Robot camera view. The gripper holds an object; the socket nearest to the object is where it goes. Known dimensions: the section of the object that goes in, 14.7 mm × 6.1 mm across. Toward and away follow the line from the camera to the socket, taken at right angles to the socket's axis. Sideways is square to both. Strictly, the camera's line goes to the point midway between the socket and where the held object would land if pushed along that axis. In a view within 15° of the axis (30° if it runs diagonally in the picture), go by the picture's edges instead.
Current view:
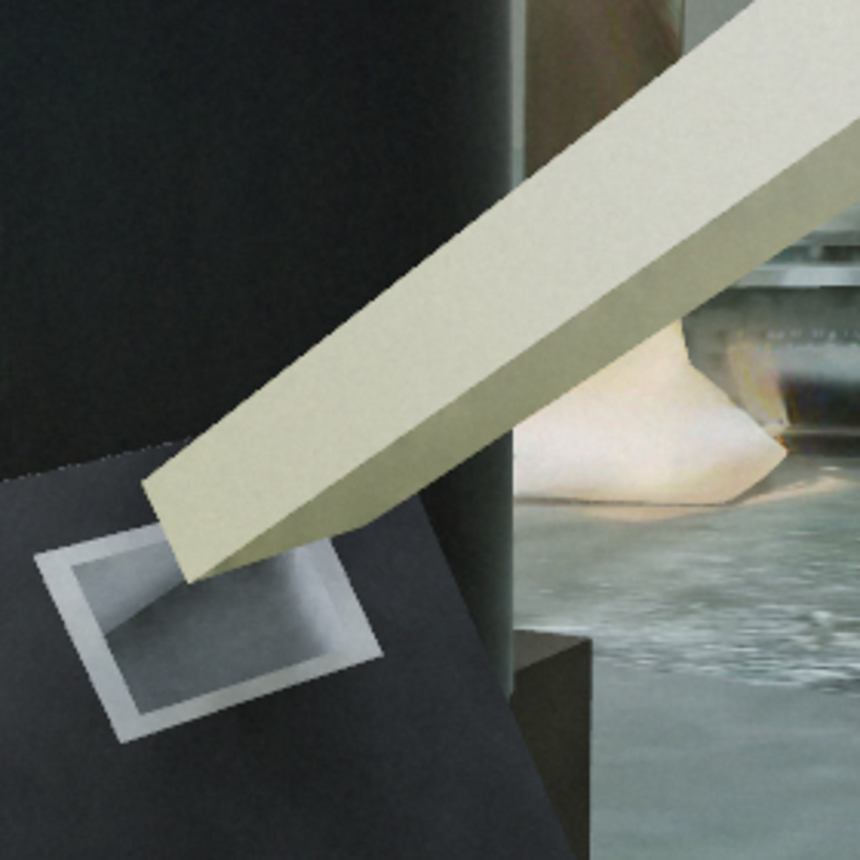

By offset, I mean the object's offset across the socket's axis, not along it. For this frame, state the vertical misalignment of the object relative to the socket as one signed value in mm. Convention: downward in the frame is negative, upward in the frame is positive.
+3.5 mm
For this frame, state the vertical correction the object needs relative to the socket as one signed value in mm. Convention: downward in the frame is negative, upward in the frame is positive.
-3.5 mm
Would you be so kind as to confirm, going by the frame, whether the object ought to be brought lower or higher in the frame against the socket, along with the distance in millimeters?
Lower, 3.5 mm
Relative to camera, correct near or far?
Near
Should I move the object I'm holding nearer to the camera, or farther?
I should move it nearer.
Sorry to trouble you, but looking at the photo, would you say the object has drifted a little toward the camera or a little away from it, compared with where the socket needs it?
away
